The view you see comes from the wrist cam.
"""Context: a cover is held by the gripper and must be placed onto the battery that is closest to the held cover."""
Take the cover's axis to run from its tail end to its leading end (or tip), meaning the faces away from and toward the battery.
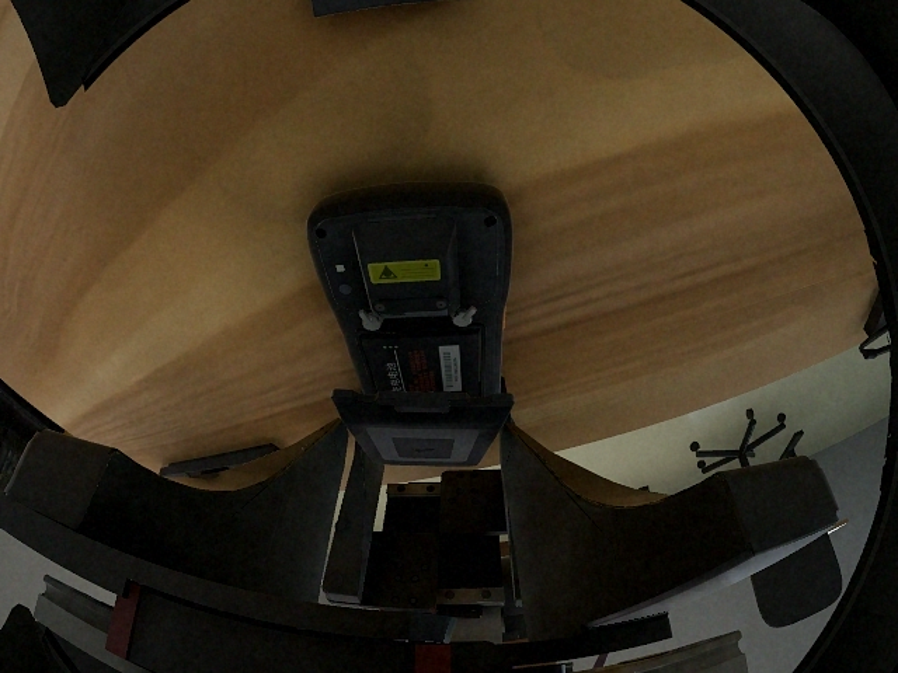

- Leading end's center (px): x=424, y=429
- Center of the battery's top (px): x=427, y=389
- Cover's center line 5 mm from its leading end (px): x=424, y=440
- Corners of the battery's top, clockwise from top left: x=358, y=339, x=479, y=335, x=479, y=426, x=389, y=428
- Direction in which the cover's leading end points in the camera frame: [0.01, -0.88, 0.48]
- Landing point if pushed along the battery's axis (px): x=426, y=377
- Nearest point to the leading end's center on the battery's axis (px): x=425, y=439
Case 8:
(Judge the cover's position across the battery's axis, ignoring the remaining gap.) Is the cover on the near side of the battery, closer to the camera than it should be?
Yes
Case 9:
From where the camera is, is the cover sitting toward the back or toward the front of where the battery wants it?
front
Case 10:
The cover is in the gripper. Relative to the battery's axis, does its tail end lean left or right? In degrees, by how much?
Right, 1°
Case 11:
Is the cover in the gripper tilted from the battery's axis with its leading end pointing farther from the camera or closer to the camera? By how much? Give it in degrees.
Closer, 14°
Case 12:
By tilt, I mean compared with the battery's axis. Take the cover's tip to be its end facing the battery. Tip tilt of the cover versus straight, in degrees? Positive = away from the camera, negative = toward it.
-14°
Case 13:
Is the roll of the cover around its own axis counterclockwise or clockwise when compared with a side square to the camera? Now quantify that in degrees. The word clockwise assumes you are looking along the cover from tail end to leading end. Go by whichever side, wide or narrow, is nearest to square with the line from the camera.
Counterclockwise, 1°
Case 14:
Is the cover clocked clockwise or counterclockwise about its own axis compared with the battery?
Clockwise
